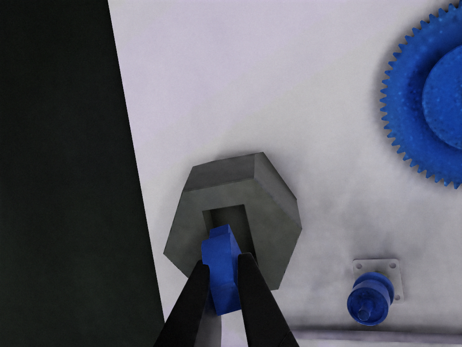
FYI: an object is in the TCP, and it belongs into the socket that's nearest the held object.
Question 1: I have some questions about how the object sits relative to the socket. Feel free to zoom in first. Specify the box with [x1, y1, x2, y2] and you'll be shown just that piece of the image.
[150, 130, 350, 330]
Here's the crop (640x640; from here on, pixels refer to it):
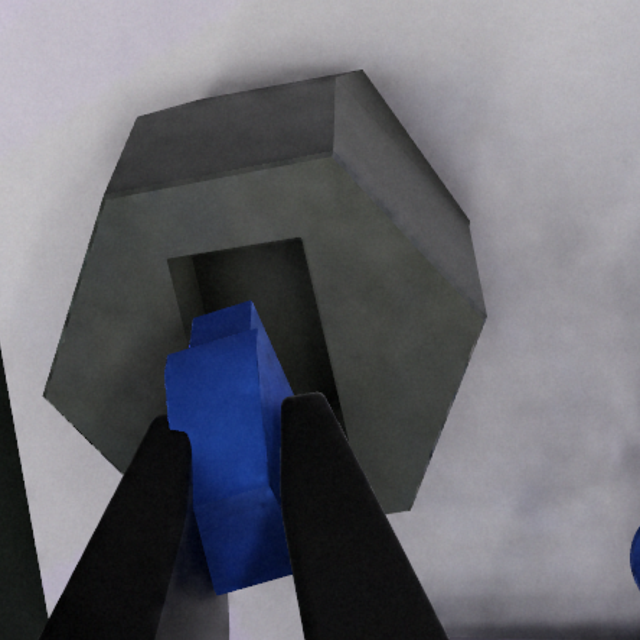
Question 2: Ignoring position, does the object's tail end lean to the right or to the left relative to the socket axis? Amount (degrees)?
Right, 2 deg
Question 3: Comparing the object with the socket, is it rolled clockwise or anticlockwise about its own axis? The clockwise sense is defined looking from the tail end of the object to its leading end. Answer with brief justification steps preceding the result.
Across its leading end, its midline runs from (226,391) to (284,372)
Matched to the socket, that would run from (224,387) to (286,376)
So it's rolled about 9° anticlockwise
Answer: Anticlockwise
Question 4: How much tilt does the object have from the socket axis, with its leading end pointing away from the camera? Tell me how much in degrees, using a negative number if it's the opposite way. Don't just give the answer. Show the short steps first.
If it were straight, the object would be seen about 26° from end-on
It's seen about 32° from end-on
Its tail end leans 32 - 26 = 6° further from the camera, so its leading end points nearer to the camera
Answer: -6
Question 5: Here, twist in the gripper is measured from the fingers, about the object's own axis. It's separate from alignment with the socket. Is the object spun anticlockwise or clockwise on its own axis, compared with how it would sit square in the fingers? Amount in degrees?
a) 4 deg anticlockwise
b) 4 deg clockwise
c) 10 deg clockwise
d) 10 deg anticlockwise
d
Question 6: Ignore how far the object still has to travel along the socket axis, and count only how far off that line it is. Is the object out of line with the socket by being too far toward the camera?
Yes
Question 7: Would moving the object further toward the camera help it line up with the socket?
No
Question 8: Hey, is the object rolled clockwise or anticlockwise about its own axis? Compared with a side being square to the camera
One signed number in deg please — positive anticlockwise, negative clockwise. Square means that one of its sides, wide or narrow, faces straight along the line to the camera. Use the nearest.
25
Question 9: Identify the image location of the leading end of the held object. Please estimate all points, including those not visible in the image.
(255,382)
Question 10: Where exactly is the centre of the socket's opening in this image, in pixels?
(260,359)
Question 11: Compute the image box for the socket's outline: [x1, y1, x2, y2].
[165, 233, 352, 478]
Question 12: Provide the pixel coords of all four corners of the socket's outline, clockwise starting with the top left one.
(165,258), (302,233), (352,456), (220,478)
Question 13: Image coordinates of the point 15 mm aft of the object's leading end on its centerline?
(249,465)
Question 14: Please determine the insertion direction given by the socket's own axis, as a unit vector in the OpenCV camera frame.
[0.05, -0.30, 0.95]
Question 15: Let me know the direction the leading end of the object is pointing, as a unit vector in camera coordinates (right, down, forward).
[0.04, -0.40, 0.92]
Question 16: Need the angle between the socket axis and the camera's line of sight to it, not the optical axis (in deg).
26 deg
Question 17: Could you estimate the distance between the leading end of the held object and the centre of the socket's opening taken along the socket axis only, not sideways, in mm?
8.8 mm
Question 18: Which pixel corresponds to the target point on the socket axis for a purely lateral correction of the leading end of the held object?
(256,395)
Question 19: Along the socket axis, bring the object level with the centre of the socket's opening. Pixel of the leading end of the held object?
(259,346)
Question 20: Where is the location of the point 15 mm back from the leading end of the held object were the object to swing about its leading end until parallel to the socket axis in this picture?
(246,452)
